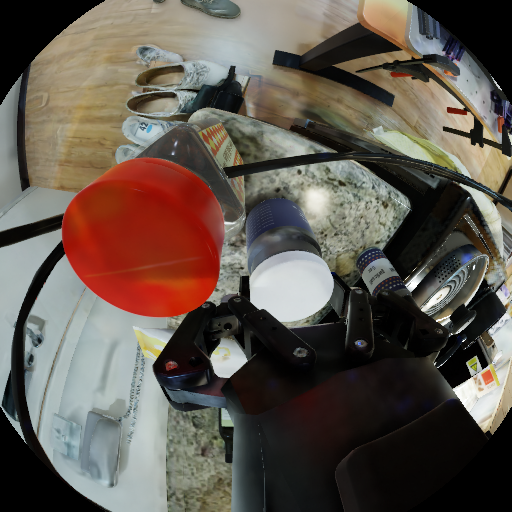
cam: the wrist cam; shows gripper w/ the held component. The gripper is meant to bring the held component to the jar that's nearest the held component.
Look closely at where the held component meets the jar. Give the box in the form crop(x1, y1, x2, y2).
crop(220, 180, 370, 330)
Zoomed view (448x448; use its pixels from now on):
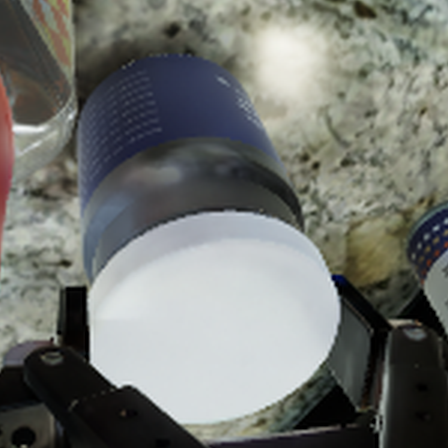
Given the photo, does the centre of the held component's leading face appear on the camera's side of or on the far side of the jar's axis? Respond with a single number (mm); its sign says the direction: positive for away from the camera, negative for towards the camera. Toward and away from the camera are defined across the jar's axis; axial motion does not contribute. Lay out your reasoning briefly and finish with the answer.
Leading end at (209,315), jar at (205,291)
Gap along the axis ≈ 5.4 mm
Pushed straight on, it lands at (205,300)
Its miss has a component of 8.9 px away from the camera
Scale that way ≈ 2.46 px/mm
Offset = 8.9 / 2.46 = 3.6 mm
Answer: 3.6
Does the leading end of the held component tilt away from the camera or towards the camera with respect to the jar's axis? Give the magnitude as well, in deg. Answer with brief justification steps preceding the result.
Leading end at (209,315)
10 mm back along its center line: (216,342)
If it were straight, that would be at (216,345)
The difference has a component of 2.7 px towards the camera
At about 2.35 px/mm, that's 2.7 / 2.35 = 1.1 mm
Its tail end leans asin(1.1 / 10) = 6° that way, so its leading end points away from the camera
Answer: away, 6°
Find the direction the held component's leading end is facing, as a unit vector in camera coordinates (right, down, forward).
[-0.03, -0.57, 0.82]
